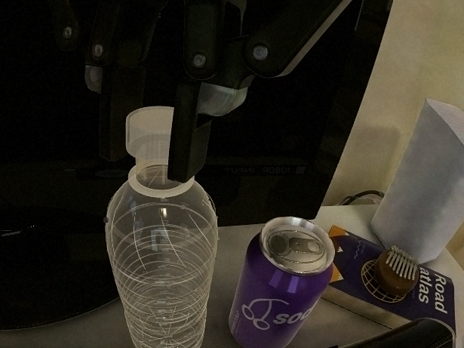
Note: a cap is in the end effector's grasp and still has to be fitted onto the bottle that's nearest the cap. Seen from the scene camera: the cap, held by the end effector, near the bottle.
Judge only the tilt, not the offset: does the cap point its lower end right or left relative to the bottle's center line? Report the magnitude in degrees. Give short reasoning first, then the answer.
Lower end at (159, 146)
10 mm back along its center line: (160, 124)
If it were straight, that would be at (160, 124)
The difference has a component of 0.2 px right
At about 2.43 px/mm, that's 0.2 / 2.43 = 0.1 mm
Its top leans asin(0.1 / 10) = 1° that way, so its lower end points left
Final answer: 1 degree left
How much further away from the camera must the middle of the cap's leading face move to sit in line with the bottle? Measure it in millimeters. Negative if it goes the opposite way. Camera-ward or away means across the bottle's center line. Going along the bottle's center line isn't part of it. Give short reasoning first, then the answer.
Lower end at (159, 146), bottle at (161, 152)
Gap along the axis ≈ 6.6 mm
Pushed straight on, it lands at (159, 159)
Its miss has a component of 7.5 px towards the camera
Scale that way ≈ 1.13 px/mm
Offset = 7.5 / 1.13 = 6.6 mm
Final answer: +6.6
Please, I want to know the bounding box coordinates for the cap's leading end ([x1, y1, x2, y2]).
[125, 132, 193, 163]
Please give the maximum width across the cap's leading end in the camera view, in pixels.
68
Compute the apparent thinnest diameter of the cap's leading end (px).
31
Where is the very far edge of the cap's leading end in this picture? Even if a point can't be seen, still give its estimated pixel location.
(160, 132)
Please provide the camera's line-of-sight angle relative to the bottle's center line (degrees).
61
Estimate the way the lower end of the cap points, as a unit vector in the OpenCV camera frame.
[-0.16, 0.81, 0.56]
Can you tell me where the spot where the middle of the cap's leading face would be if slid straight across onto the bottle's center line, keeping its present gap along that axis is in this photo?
(161, 139)
